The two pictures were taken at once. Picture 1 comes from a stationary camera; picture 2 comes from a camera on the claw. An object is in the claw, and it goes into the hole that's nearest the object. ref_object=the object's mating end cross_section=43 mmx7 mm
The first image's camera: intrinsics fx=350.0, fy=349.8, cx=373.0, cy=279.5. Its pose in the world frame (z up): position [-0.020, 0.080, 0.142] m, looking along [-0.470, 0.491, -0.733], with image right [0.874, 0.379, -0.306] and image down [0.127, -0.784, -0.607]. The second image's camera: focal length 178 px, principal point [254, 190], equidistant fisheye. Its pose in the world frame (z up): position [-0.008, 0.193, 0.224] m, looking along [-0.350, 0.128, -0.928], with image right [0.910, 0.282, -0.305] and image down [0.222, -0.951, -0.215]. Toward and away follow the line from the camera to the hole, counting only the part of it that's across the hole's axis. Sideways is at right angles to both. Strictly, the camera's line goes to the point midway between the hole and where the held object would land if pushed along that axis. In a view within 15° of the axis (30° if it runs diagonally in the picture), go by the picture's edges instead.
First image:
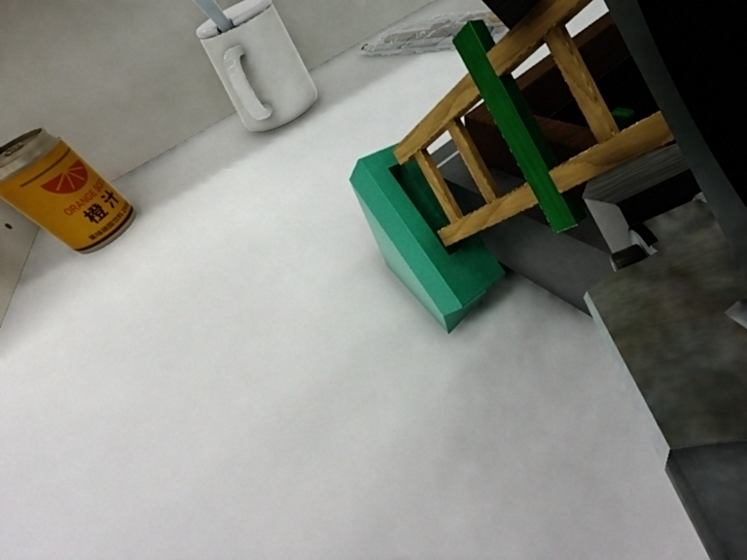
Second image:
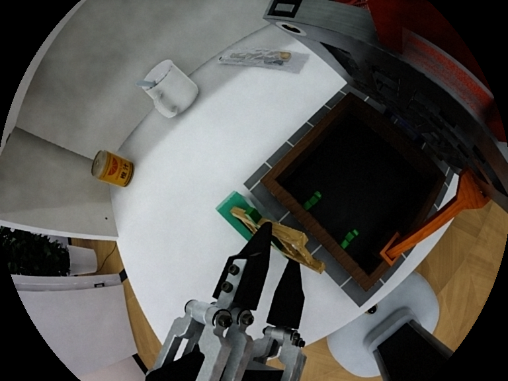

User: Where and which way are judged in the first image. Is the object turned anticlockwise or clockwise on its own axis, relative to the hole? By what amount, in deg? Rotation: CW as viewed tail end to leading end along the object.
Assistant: 0°

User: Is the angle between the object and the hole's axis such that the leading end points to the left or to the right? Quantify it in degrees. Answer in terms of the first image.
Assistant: left, 10°

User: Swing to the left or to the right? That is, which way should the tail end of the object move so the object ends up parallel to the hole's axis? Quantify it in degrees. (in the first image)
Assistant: left, 10°
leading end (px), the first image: [424, 196]
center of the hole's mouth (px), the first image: [425, 207]
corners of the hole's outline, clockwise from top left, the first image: [388, 168], [401, 162], [462, 247], [449, 255]
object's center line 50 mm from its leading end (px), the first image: [534, 118]
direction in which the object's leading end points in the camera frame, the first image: [-0.48, 0.23, 0.84]
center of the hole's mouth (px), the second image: [246, 222]
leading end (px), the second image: [244, 222]
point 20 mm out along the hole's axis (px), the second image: [252, 227]
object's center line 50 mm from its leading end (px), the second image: [275, 238]
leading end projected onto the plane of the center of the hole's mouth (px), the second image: [243, 221]
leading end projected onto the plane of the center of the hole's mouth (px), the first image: [418, 203]

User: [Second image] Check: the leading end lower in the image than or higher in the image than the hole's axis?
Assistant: higher

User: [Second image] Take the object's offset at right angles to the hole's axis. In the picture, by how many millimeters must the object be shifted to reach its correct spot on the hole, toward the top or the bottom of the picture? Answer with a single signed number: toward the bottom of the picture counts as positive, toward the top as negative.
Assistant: +1.4 mm
